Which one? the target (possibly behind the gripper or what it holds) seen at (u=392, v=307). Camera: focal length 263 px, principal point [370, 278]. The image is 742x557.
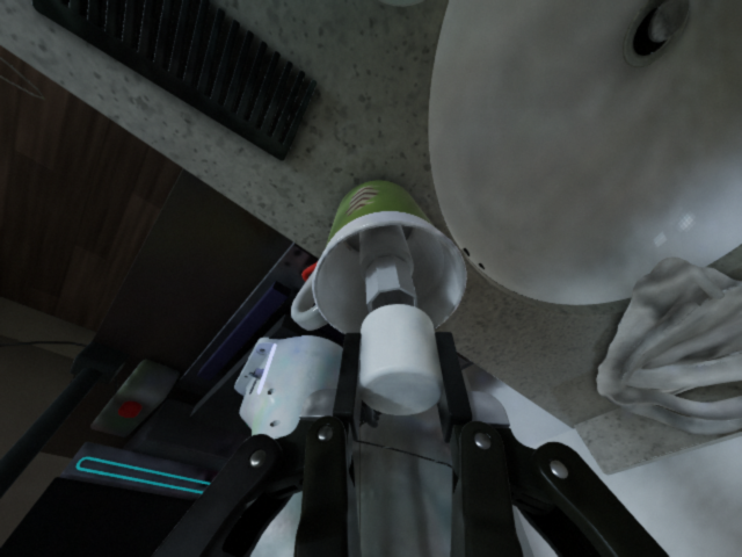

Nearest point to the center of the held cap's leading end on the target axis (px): [396, 332]
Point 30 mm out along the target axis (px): [399, 352]
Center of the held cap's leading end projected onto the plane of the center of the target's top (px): [392, 303]
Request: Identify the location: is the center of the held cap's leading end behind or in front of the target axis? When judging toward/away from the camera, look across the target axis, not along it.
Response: In front
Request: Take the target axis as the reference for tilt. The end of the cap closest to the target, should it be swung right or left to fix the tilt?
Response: It should be swung left.
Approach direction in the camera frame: [-0.04, -0.59, 0.81]
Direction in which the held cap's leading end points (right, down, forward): [0.04, -0.59, 0.80]
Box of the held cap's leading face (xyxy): [361, 302, 432, 350]
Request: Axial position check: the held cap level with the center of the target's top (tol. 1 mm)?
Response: No
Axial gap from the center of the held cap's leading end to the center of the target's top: 17.8 mm
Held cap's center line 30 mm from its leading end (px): [400, 385]
